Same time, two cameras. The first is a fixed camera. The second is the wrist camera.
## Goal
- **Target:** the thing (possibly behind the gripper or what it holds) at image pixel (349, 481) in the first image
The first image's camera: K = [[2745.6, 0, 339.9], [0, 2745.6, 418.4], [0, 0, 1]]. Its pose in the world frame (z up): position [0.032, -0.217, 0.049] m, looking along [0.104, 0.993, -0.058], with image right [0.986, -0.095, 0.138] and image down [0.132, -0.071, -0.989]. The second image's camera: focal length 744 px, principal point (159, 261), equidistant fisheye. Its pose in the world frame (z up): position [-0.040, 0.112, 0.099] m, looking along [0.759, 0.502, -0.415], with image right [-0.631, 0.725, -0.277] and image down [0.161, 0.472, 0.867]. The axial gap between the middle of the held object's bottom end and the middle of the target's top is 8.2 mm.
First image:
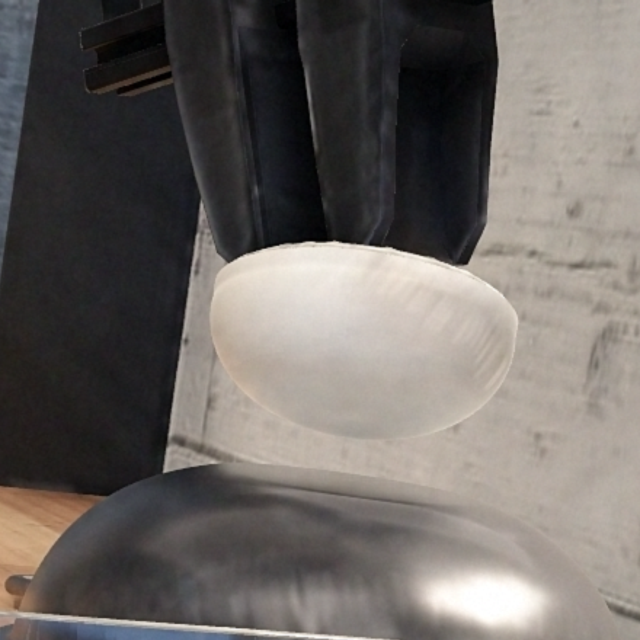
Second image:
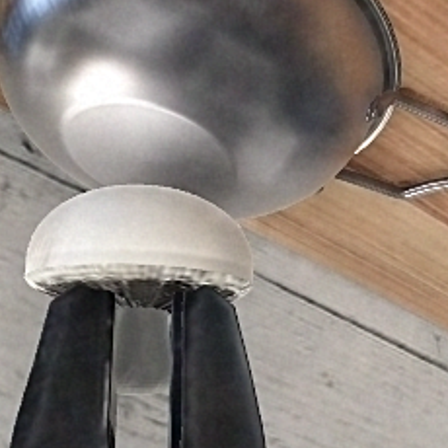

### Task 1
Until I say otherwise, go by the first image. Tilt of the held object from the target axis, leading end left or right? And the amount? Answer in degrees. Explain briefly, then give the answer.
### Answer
Leading end at (347, 423)
20 mm back along its center line: (367, 294)
If it were straight, that would be at (366, 286)
The difference has a component of 1.9 px right
At about 6.84 px/mm, that's 1.9 / 6.84 = 0.3 mm
Its rear end leans asin(0.3 / 20) = 1° that way, so its leading end points left
=> Left, 1 degree
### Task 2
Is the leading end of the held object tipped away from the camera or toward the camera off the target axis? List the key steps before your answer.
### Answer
If it were straight, the held object would be seen about 87° from end-on
It's seen about 106° from end-on
Its rear end leans 106 - 87 = 19° away from the camera, so its leading end points toward the camera
=> Toward
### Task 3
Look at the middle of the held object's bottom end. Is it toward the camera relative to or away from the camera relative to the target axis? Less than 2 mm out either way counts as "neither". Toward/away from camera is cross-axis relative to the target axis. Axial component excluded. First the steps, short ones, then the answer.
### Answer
The first image: leading end at (347, 423), target at (349, 481)
The second image: leading end at (145, 196), target at (147, 161)
Let g be the gap along the axis, d the offset away from the first image's camera, and s the offset to the right in the first image
s ≈ -1.5 mm
In the first image it looks 8.3 mm out along the axis: 1.0 g + 0.08 d = 8.3
In the second image it looks 1.8 mm across the axis (right is positive): 0.81 d - 0.59 s = 1.8
Solving: g = 8.2 mm, d = 1.1 mm
=> neither
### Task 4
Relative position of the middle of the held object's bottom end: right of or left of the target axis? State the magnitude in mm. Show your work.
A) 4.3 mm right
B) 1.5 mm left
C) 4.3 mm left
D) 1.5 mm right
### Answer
Leading end at (347, 423), target at (349, 481)
Gap along the axis ≈ 8.2 mm
Pushed straight on, it lands at (339, 479)
Its miss has a component of 10.1 px left
Scale that way ≈ 6.88 px/mm
Offset = 10.1 / 6.88 = 1.5 mm
=> B
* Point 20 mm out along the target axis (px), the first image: (368, 344)
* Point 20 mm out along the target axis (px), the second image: (118, 243)
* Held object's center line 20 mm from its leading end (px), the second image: (139, 293)
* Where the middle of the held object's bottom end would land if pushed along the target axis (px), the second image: (156, 163)
